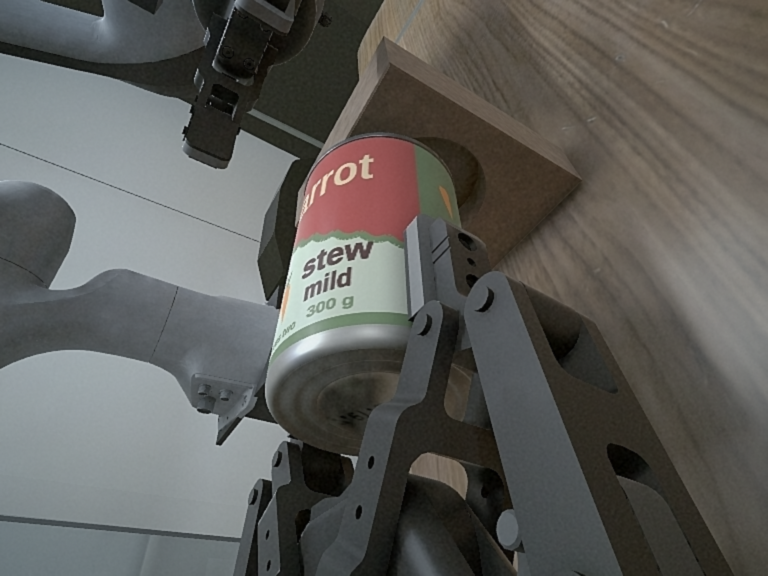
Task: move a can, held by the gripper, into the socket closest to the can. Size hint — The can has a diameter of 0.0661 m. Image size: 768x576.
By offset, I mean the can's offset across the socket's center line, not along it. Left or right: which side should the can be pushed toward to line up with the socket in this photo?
right

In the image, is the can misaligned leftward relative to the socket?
Yes

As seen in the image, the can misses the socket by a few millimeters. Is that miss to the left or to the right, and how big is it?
To the left, 19.7 mm

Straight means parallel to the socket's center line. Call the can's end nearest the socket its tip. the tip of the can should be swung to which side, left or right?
left

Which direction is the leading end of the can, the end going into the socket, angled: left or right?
right

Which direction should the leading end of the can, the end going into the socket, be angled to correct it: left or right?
left

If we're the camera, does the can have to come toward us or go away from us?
away from us

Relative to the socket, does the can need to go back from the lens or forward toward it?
Back from the lens, 23.9 mm.
